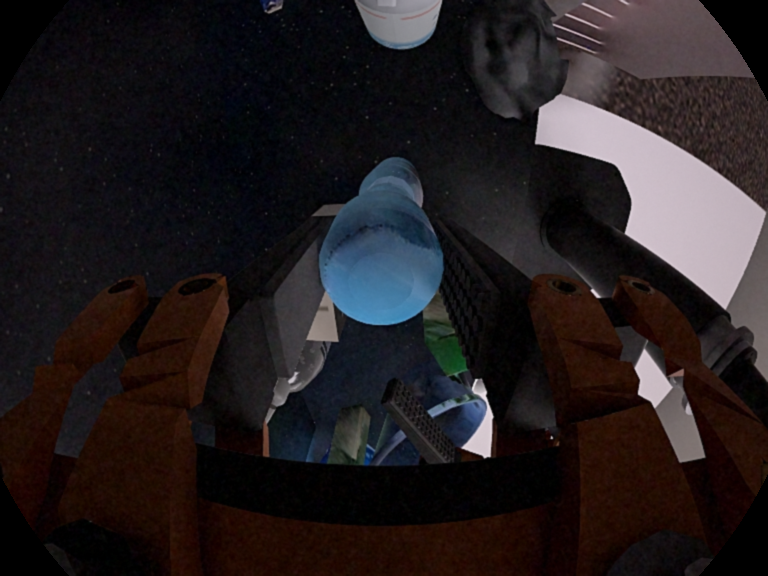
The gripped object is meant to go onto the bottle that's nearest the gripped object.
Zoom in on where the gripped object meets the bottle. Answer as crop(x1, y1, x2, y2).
crop(290, 130, 470, 310)
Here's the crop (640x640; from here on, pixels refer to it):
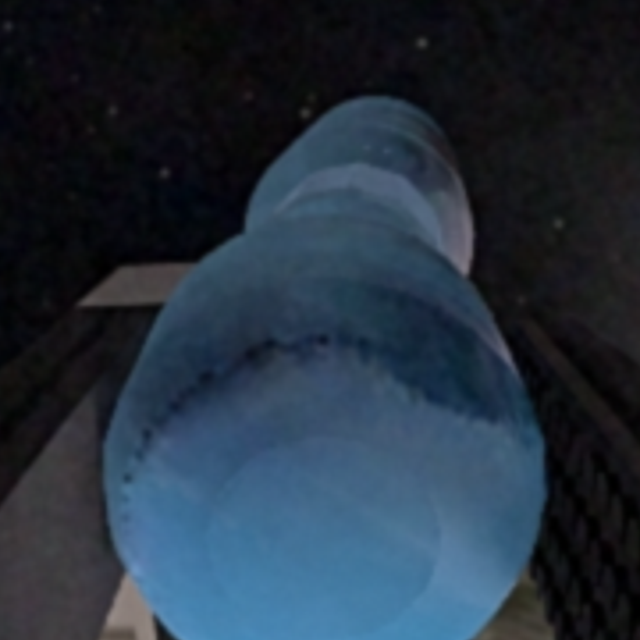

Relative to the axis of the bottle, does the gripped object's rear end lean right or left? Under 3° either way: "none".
right

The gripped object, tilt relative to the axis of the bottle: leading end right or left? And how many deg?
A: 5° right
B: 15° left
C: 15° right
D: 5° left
D

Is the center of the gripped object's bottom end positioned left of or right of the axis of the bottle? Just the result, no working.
right

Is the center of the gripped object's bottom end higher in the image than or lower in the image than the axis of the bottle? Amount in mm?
higher, 3.8 mm

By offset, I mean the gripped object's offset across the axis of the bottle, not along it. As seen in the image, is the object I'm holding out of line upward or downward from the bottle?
upward
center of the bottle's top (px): (345, 286)
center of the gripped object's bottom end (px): (325, 393)
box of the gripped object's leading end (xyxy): [144, 214, 505, 551]
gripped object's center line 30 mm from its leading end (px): (323, 529)
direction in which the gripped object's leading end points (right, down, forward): [0.00, -0.50, 0.86]

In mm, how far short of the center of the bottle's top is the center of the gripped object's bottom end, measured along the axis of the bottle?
Can't tell exactly when looking along the axis: probably 48 to 66 mm. A look from the side would help.
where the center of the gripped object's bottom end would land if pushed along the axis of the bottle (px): (358, 264)
